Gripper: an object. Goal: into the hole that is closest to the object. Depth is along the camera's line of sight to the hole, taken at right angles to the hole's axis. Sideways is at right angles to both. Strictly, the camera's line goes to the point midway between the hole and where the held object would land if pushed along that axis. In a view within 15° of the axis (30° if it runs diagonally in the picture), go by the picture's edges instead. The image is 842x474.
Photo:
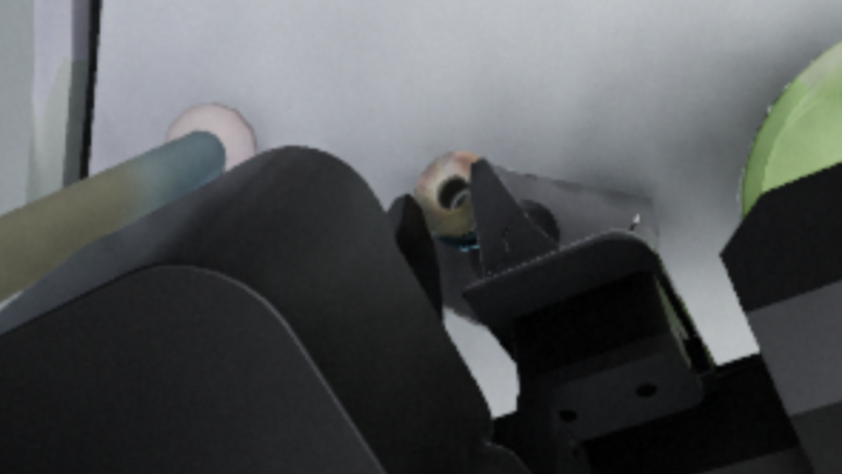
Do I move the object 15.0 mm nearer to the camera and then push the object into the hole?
No. Swing the object's rear end 4° toward the top of the picture and 6° further from the camera, pivoting on its leading end. Then make that move, and guide it straight in.

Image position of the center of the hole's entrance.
(512, 243)

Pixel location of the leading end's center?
(469, 208)

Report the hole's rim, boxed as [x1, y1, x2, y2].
[469, 199, 558, 289]

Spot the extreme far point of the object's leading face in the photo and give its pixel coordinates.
(441, 185)

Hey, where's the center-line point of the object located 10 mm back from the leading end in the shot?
(451, 196)

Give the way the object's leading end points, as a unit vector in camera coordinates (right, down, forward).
[0.52, 0.24, 0.82]

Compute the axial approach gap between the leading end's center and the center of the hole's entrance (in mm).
3.3 mm

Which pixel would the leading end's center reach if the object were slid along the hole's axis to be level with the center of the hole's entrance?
(475, 213)

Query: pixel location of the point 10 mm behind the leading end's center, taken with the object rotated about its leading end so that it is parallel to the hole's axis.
(451, 192)
